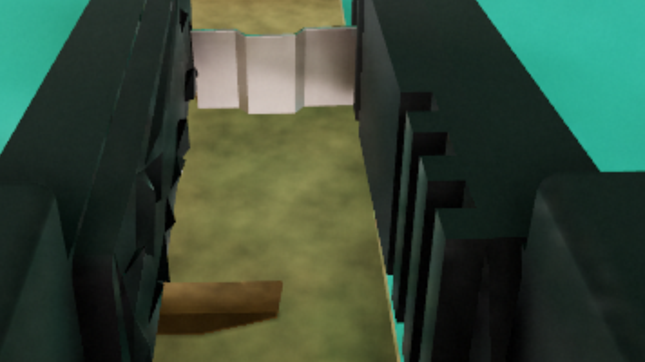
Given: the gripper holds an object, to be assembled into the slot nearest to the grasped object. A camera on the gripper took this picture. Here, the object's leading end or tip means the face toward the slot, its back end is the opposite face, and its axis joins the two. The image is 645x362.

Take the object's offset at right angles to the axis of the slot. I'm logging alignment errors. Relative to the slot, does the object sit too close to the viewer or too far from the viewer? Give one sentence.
It sits too far from the viewer.

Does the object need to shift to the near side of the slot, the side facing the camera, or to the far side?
near

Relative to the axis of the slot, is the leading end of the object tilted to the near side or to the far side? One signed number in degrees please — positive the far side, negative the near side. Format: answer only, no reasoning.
0
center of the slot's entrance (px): (187, 307)
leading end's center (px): (278, 102)
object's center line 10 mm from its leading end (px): (278, 26)
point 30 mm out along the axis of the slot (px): (158, 102)
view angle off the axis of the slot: 30°
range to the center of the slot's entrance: 8.2 cm

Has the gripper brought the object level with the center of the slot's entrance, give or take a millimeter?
no
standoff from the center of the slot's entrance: 17.7 mm
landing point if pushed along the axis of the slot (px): (279, 209)
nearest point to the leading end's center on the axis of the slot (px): (172, 200)
